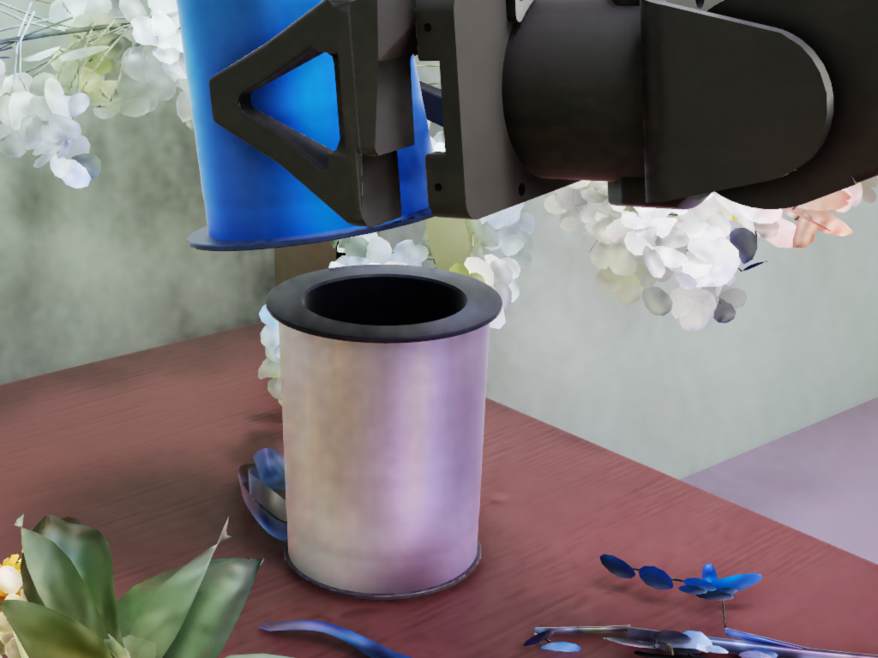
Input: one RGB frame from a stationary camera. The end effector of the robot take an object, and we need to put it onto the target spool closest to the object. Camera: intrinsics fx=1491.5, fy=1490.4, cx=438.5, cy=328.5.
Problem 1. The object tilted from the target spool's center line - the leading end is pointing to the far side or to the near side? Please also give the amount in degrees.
7 deg to the near side
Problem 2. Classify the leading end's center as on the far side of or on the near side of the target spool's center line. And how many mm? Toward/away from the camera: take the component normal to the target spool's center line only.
18.6 mm to the near side
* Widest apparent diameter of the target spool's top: 236 px
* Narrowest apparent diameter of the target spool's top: 74 px
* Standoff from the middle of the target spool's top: 34.7 mm
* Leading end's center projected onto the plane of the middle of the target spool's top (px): (327, 314)
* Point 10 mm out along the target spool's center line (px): (384, 272)
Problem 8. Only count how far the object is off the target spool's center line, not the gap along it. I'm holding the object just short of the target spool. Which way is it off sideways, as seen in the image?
Left.
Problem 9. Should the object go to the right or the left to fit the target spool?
It should go to the right.
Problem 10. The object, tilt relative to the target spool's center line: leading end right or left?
Right
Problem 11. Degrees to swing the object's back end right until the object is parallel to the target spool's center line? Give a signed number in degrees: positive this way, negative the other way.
+9
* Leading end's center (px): (326, 220)
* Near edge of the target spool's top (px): (386, 338)
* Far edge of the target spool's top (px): (382, 263)
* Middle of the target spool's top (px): (384, 298)
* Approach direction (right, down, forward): [-0.02, 0.94, 0.33]
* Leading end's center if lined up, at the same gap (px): (385, 207)
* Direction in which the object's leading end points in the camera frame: [0.15, 0.96, 0.22]
